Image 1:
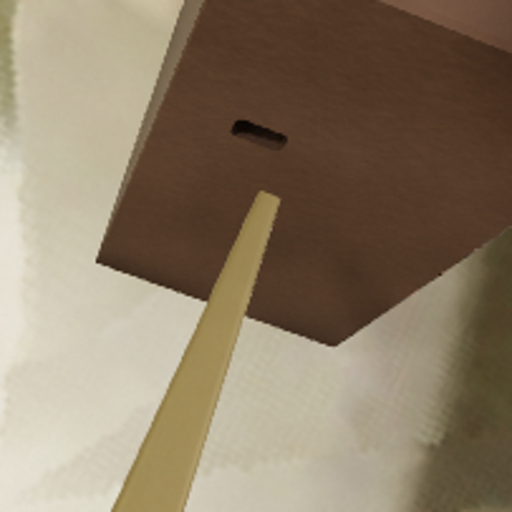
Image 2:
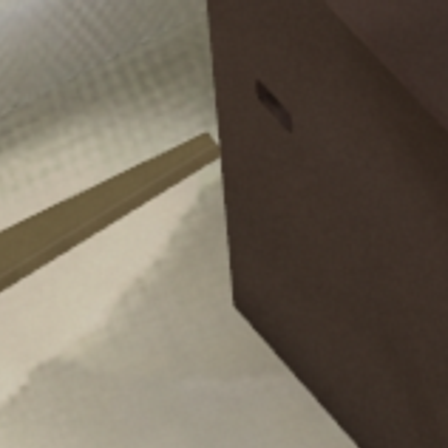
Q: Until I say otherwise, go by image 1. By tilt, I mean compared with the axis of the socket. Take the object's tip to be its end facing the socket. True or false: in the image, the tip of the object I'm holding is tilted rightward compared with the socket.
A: True
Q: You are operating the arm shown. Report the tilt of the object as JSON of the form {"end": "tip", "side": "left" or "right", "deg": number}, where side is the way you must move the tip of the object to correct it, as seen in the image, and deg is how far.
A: {"end": "tip", "side": "left", "deg": 4}
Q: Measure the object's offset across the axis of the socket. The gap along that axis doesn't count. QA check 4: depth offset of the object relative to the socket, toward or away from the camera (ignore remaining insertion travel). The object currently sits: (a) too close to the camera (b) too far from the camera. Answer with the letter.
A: a
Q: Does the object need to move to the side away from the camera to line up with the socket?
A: Yes
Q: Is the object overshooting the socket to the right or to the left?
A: right
